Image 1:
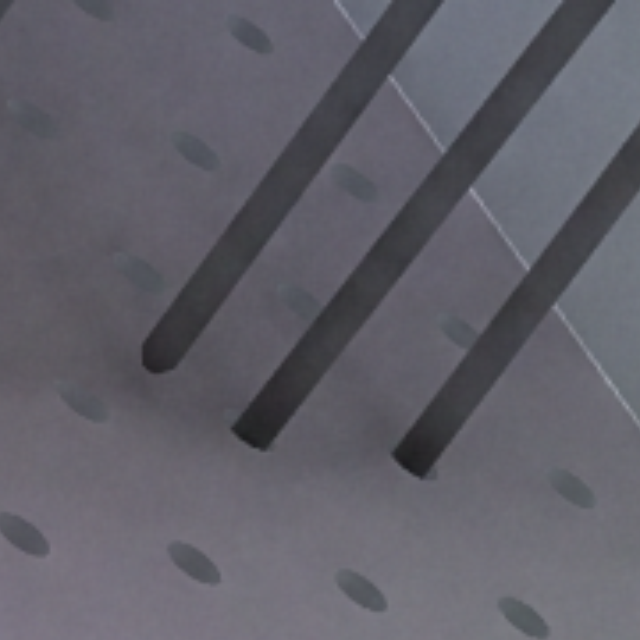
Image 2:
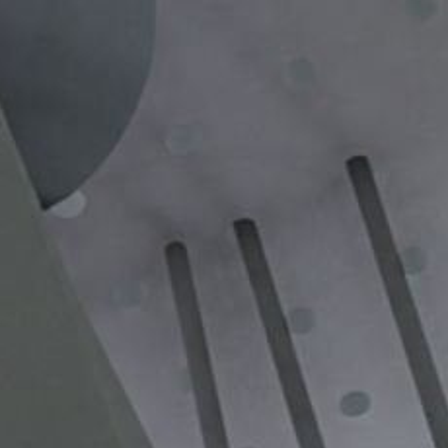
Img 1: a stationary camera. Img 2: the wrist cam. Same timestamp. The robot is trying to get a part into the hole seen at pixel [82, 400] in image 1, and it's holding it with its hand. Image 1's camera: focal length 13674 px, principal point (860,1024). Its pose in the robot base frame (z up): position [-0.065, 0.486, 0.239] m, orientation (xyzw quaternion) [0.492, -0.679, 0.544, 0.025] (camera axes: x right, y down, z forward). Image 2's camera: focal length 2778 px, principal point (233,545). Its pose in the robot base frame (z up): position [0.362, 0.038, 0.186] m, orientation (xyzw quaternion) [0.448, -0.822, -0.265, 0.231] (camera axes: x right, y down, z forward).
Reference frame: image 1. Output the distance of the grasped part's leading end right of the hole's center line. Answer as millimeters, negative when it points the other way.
1
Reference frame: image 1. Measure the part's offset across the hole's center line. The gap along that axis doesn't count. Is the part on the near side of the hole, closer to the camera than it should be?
No
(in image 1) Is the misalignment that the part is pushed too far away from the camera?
Yes
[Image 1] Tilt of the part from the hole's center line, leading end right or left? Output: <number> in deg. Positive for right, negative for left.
1
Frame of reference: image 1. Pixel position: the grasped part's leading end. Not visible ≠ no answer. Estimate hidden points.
(150,367)
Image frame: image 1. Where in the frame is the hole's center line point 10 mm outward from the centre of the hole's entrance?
(217,219)
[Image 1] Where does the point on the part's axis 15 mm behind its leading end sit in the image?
(350,93)
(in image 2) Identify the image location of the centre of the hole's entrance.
(130,293)
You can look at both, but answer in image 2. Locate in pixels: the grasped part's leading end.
(174,246)
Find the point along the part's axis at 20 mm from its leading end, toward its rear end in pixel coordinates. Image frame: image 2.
(208,406)
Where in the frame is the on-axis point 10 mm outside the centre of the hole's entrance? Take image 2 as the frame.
(146,371)
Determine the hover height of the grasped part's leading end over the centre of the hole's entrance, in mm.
1 mm
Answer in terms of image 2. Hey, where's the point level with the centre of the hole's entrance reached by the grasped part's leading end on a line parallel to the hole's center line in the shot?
(173,241)
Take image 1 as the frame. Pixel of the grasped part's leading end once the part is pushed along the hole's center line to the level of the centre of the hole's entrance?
(142,378)
